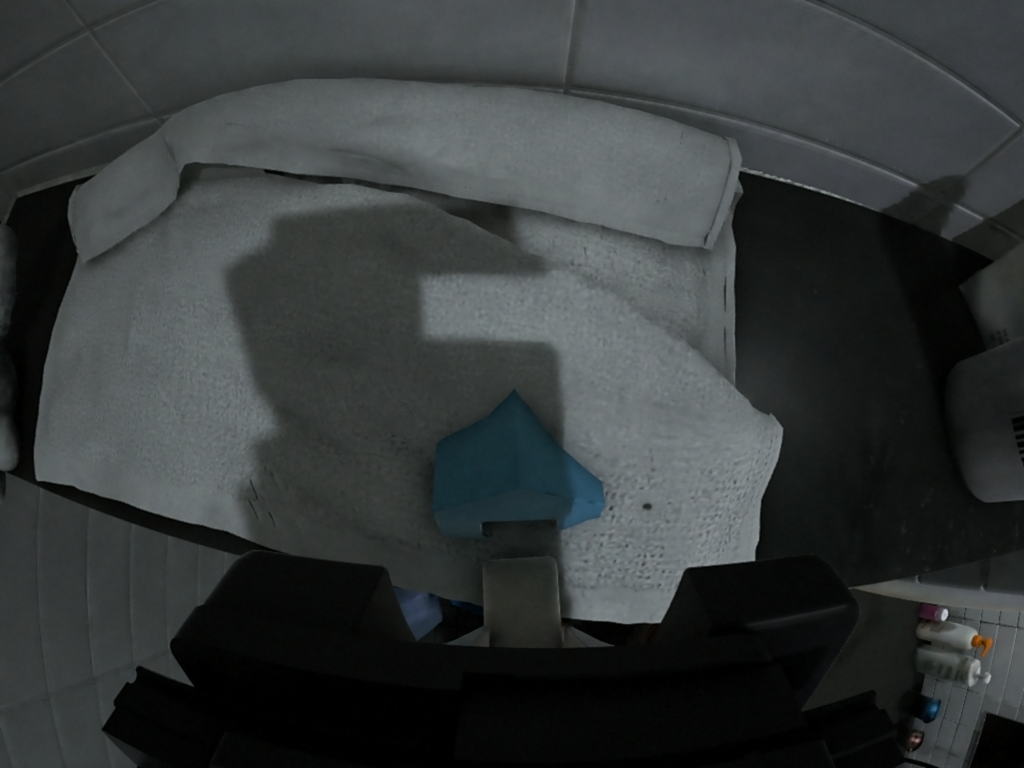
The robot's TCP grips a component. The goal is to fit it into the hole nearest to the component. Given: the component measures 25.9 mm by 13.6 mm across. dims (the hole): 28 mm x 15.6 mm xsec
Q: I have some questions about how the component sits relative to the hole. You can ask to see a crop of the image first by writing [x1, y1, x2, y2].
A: [410, 520, 580, 690]
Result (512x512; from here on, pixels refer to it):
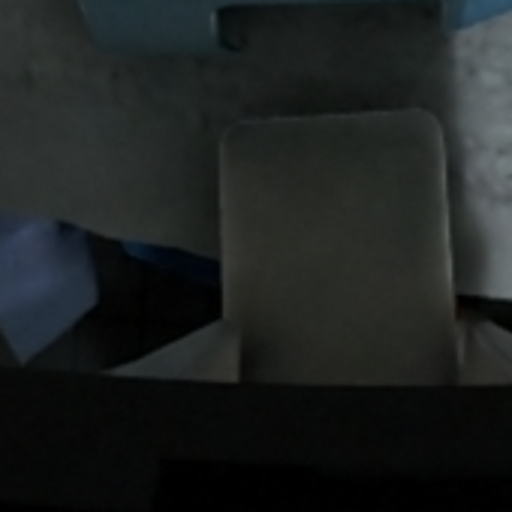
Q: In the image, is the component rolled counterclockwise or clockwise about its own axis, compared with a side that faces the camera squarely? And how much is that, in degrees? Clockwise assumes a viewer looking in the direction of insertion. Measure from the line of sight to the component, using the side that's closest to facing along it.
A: 6° counterclockwise
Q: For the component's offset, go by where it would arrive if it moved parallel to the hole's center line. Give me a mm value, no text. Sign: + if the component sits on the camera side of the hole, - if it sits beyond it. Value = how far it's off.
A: -3.3
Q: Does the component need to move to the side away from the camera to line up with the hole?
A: No
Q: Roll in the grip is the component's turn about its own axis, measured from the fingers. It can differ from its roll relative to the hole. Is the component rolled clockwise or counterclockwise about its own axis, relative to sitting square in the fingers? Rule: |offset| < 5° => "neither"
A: Counterclockwise
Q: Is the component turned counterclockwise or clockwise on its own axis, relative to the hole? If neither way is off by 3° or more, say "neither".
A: Counterclockwise
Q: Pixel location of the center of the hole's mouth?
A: (328, 26)
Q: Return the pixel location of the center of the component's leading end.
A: (333, 125)
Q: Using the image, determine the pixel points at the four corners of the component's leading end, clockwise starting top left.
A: (220, 116), (433, 100), (438, 131), (240, 146)
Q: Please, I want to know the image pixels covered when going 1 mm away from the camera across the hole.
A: 3.1
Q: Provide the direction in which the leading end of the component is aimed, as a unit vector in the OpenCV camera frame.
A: [-0.03, -0.77, 0.63]
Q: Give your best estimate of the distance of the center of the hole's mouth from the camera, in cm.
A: 17.3 cm
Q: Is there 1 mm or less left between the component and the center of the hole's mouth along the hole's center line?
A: No
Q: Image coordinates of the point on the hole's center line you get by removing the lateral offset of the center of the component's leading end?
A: (332, 116)
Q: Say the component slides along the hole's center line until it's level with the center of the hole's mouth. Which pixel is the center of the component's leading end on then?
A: (329, 36)
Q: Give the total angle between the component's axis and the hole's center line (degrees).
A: 0
